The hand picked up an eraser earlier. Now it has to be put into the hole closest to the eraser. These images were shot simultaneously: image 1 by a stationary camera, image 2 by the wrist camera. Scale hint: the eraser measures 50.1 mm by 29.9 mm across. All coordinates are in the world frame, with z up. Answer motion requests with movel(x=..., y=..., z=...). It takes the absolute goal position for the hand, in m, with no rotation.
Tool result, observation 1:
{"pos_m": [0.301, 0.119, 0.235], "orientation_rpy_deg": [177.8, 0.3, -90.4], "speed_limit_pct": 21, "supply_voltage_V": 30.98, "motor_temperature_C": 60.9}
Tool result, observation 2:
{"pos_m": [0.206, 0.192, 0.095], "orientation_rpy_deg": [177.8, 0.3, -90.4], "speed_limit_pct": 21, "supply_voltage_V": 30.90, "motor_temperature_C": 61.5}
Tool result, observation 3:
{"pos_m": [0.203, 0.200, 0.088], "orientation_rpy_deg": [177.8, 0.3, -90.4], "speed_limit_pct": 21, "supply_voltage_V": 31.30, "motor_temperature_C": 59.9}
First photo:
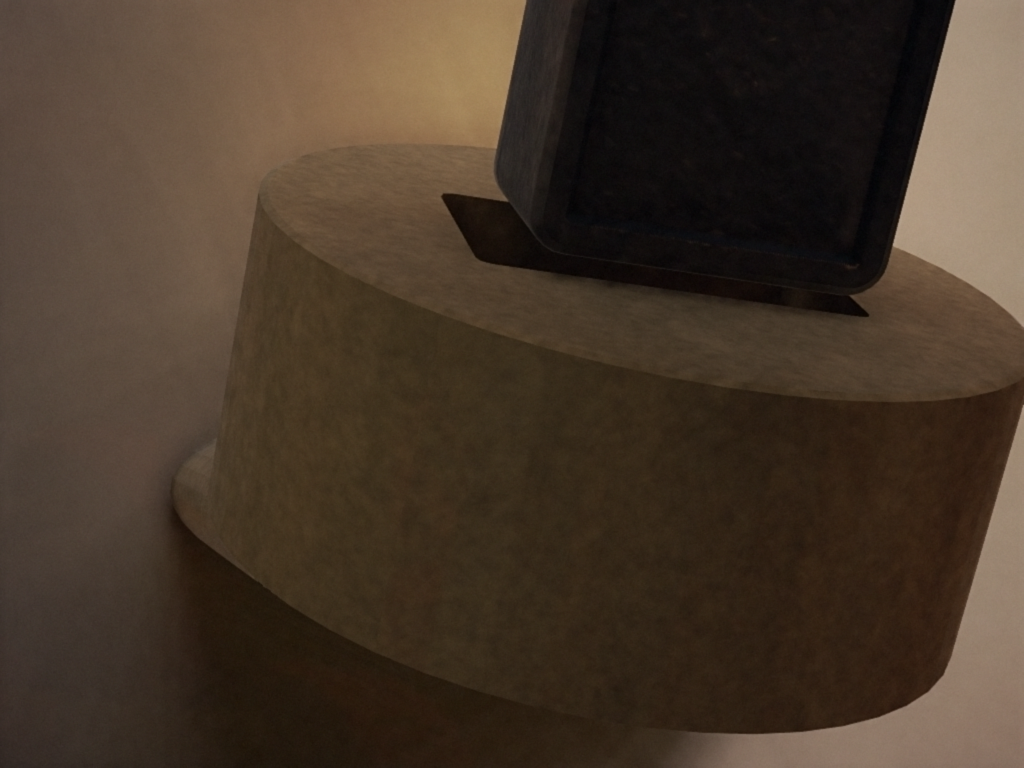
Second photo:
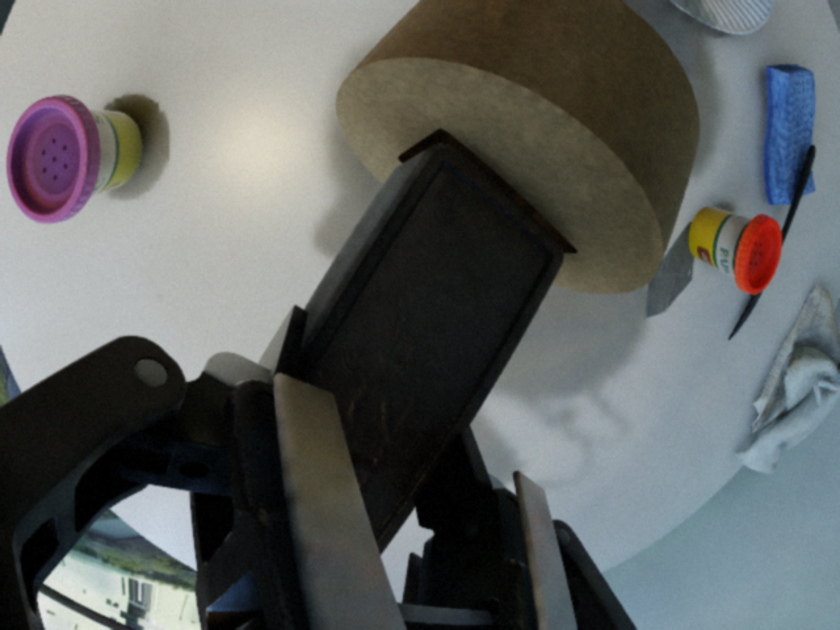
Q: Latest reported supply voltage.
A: 31.30 V
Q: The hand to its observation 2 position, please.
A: movel(x=0.206, y=0.192, z=0.095)
